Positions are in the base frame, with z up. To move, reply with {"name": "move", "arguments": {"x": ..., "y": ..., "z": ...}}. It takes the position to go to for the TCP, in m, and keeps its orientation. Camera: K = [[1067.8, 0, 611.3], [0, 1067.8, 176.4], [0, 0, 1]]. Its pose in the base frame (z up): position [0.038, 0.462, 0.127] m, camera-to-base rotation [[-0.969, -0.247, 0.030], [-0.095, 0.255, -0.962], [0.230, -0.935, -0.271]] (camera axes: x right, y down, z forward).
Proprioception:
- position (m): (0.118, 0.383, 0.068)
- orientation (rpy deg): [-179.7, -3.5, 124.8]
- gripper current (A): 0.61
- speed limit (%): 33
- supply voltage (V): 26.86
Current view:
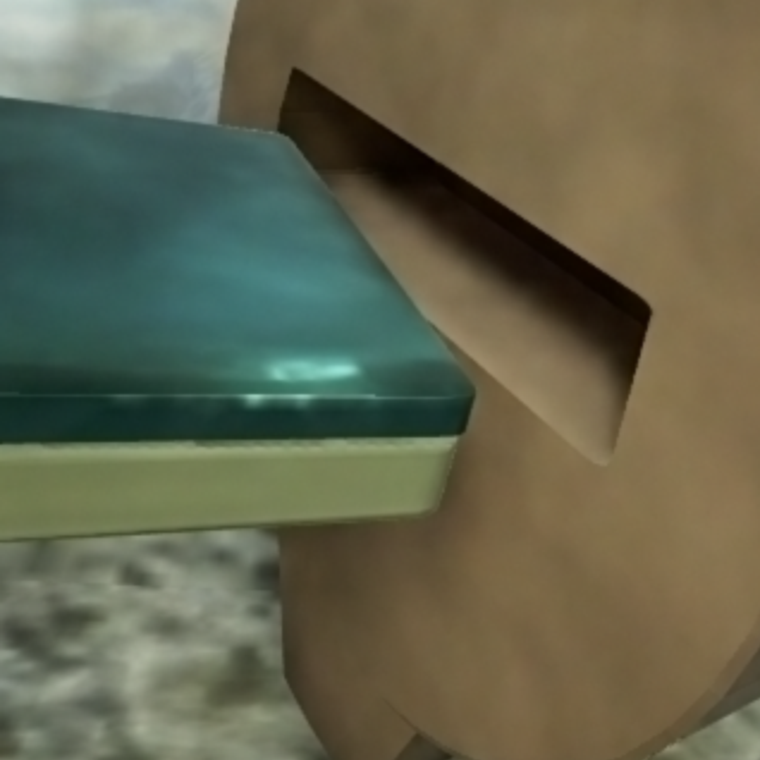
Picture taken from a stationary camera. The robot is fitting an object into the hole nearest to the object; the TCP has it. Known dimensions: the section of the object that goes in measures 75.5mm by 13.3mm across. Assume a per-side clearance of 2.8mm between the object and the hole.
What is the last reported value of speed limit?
33%

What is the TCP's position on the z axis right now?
0.068

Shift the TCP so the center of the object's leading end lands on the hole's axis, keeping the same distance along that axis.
{"name": "move", "arguments": {"x": 0.120, "y": 0.381, "z": 0.073}}

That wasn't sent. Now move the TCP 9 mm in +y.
{"name": "move", "arguments": {"x": 0.118, "y": 0.392, "z": 0.068}}
